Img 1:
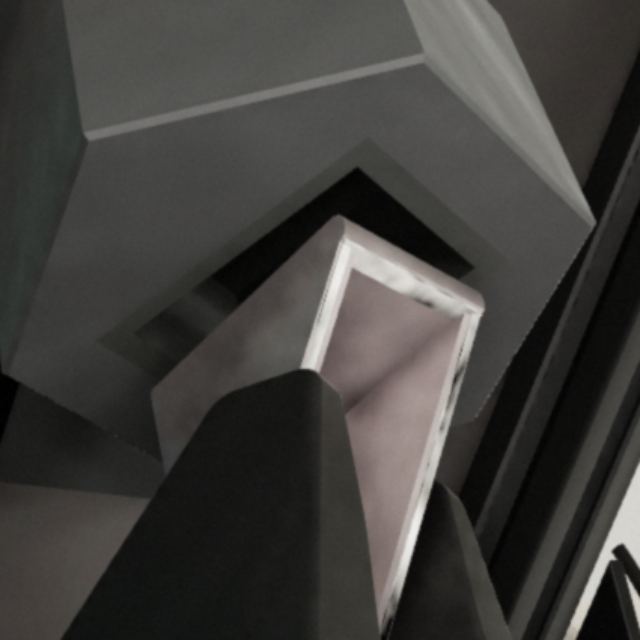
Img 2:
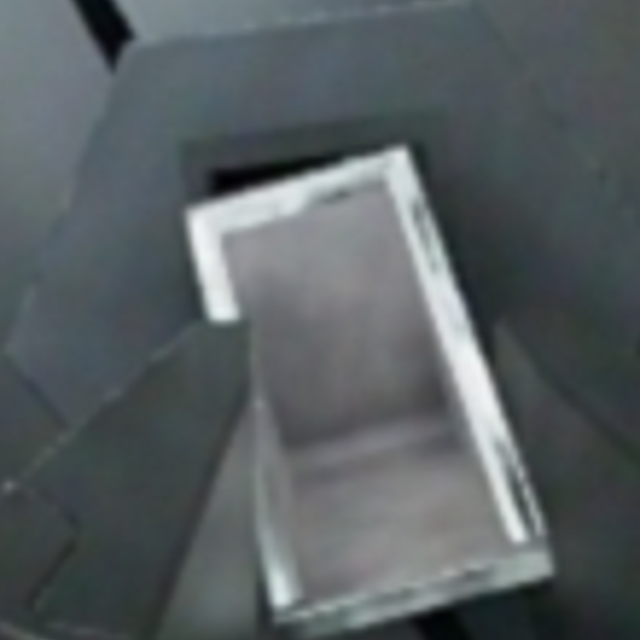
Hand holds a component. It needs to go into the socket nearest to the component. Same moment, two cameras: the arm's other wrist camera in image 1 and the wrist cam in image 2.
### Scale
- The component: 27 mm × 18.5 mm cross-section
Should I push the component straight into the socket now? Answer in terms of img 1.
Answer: No. Roll the component 9 degrees clockwise, as seen from its rear end. Then guide it straight in.
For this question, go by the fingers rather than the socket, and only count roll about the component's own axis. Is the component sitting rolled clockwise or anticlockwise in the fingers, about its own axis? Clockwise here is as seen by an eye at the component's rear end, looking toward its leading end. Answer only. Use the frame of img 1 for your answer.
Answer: Anticlockwise
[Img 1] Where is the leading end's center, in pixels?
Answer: (315, 339)
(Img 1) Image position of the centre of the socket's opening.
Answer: (307, 300)
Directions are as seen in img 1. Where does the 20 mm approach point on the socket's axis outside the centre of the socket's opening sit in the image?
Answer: (349, 456)
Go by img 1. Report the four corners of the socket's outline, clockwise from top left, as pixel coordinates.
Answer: (131, 333), (357, 166), (475, 267), (263, 416)
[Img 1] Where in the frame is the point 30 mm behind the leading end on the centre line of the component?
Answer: (388, 596)
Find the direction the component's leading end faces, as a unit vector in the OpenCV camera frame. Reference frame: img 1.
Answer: [-0.28, -0.72, 0.64]
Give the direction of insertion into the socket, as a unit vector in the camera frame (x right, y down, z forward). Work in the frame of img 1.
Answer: [-0.27, -0.72, 0.64]
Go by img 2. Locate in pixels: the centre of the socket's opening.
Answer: (334, 313)
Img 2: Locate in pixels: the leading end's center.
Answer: (337, 328)
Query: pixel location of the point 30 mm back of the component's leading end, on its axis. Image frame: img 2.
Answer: (364, 423)
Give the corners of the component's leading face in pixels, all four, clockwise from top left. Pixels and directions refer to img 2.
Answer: (187, 206), (400, 144), (484, 447), (276, 504)
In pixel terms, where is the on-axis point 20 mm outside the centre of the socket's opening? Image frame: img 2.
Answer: (347, 366)
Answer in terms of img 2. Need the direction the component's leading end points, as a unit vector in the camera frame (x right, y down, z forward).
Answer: [0.03, -0.15, 0.99]
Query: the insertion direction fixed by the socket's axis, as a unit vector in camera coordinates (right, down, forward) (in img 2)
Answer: [0.04, -0.16, 0.99]
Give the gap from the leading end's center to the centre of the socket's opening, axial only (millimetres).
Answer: 5.2 mm
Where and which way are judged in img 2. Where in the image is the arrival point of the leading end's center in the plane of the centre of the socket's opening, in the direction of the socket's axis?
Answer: (334, 315)
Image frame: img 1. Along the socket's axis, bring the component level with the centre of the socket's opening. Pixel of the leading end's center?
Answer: (305, 301)
